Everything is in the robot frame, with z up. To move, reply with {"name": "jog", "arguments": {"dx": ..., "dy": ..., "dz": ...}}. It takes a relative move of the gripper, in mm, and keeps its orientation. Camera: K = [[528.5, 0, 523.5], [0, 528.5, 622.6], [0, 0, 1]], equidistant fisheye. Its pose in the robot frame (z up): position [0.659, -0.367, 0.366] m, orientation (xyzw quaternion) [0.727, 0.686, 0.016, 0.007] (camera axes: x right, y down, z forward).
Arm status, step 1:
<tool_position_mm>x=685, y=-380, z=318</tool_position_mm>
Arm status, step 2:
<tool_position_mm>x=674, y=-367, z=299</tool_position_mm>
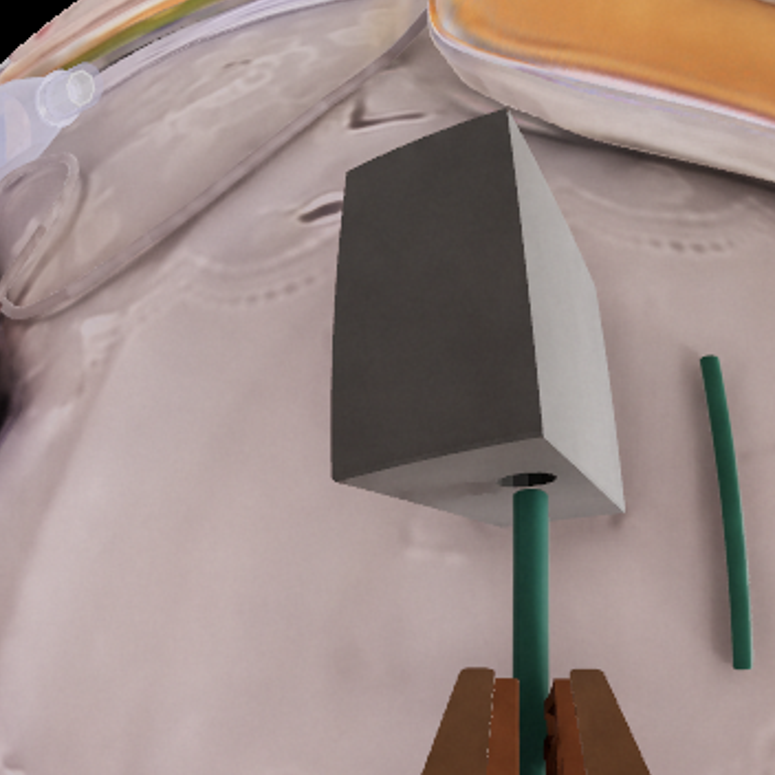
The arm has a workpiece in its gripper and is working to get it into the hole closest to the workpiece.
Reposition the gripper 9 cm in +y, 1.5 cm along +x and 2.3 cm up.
{"name": "jog", "arguments": {"dx": 15, "dy": 90, "dz": 23}}
